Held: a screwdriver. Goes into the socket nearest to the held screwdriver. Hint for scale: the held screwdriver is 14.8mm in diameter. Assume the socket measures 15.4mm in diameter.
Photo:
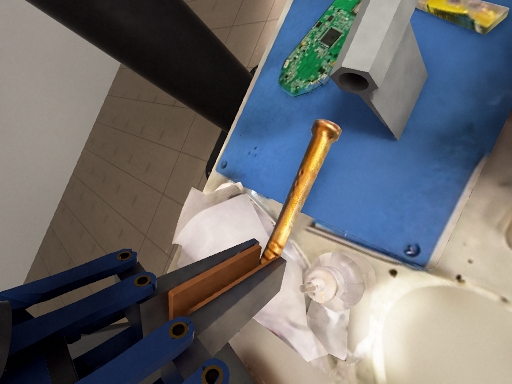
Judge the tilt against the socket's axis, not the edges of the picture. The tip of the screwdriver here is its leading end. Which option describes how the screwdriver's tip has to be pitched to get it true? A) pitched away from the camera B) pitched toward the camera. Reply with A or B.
A
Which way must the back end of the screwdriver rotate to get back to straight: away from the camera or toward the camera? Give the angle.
Toward the camera, 7°
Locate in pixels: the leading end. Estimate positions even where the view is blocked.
(328, 123)
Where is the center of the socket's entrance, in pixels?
(353, 82)
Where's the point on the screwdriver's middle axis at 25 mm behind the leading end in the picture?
(309, 168)
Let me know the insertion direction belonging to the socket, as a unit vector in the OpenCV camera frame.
[0.40, -0.91, -0.01]
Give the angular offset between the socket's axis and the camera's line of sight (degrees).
61
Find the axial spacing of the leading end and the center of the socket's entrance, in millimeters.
24.1
